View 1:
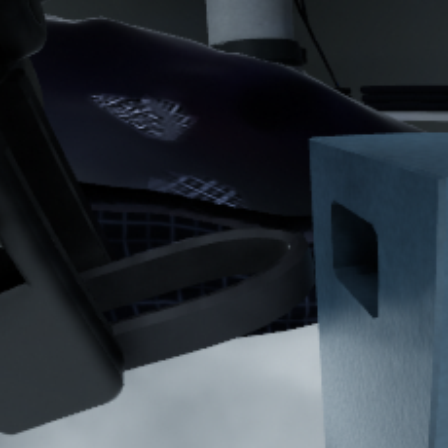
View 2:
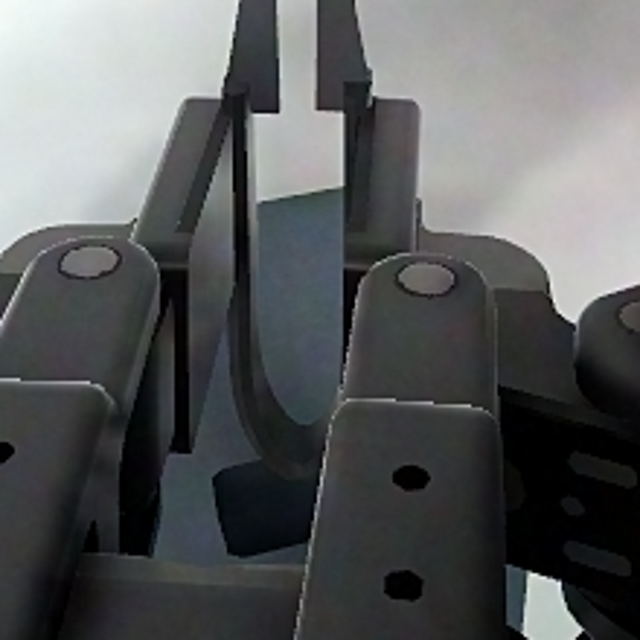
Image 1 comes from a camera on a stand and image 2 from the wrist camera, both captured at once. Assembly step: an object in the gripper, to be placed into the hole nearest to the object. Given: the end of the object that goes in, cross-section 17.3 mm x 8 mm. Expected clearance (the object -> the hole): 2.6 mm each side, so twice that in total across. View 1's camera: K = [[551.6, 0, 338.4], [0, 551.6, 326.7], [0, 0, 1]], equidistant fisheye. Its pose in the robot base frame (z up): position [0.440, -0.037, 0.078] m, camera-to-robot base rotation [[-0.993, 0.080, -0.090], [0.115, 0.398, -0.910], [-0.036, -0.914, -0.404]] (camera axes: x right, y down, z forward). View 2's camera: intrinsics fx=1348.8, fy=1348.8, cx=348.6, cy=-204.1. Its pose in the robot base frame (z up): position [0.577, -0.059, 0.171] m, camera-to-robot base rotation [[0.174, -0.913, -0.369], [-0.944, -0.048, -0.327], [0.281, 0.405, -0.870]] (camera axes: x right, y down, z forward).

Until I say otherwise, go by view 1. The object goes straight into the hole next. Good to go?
Not yet. Swing the object's tail end 8° toward the top of the picture and 4° toward the viewer, pivoting on its leading end. Turn it 20° anticlockwise, as seen from its tail end. Then slide it straight in.
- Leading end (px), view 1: (310, 258)
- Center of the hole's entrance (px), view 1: (352, 254)
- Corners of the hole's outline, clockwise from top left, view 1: (330, 197), (378, 228), (379, 324), (333, 274)
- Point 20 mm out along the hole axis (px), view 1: (216, 271)
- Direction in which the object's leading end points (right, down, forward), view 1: [0.95, -0.27, 0.15]
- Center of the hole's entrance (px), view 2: (303, 494)
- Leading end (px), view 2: (302, 462)
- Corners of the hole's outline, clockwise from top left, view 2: (207, 471), (372, 433), (402, 518), (227, 562)
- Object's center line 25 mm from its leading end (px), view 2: (300, 291)
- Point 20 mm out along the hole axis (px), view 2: (303, 381)
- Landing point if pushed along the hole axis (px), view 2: (302, 496)
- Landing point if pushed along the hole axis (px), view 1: (352, 253)
